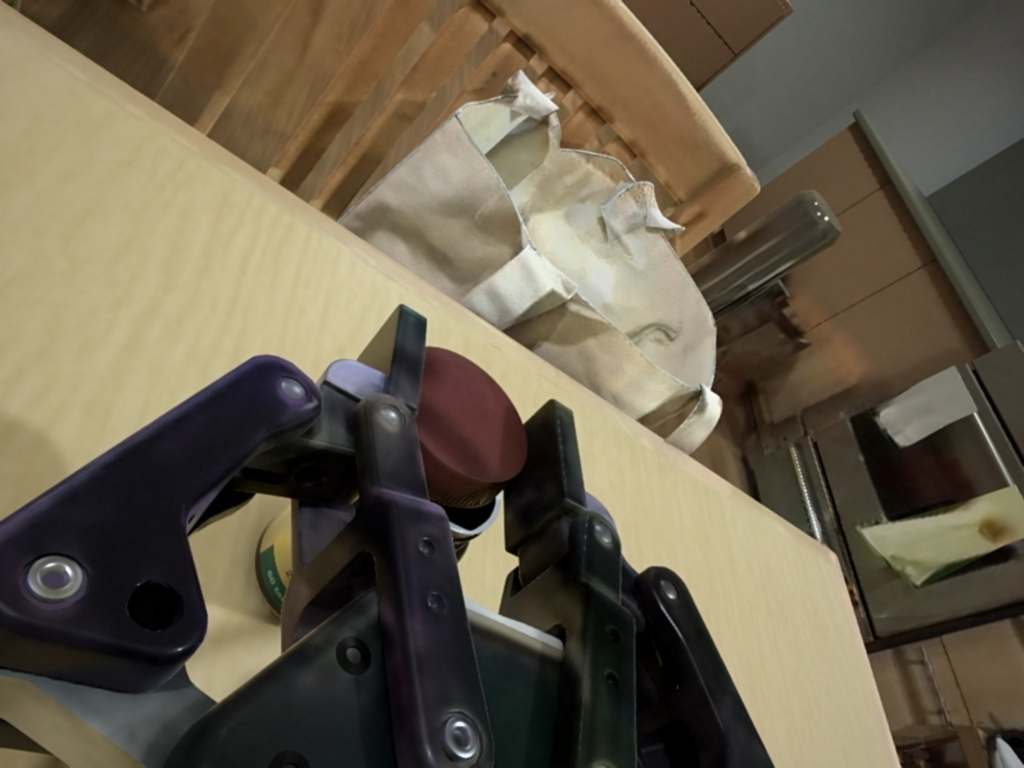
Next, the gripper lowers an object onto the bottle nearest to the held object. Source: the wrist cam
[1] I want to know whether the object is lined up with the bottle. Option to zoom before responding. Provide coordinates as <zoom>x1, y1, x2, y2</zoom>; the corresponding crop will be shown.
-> <zoom>110, 300, 560, 750</zoom>
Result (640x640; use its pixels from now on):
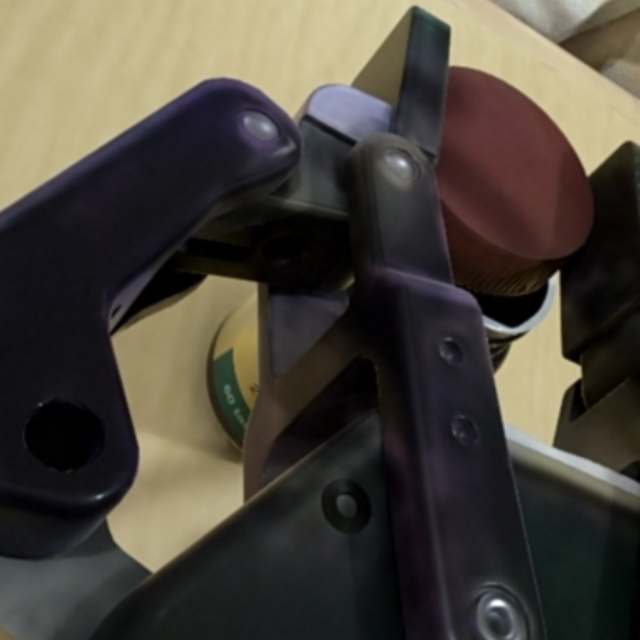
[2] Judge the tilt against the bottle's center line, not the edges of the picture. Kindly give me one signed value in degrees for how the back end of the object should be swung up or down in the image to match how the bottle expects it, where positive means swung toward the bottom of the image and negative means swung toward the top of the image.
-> +7°
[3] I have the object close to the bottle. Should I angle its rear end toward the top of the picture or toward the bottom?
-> Bottom
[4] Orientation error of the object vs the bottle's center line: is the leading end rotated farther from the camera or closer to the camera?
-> Closer
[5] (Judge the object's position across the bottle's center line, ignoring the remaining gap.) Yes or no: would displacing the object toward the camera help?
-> No
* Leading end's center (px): (468, 191)
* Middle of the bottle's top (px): (495, 252)
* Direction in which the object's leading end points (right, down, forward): [-0.63, 0.58, 0.51]
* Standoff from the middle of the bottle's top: 25.6 mm
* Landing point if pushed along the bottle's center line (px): (386, 248)
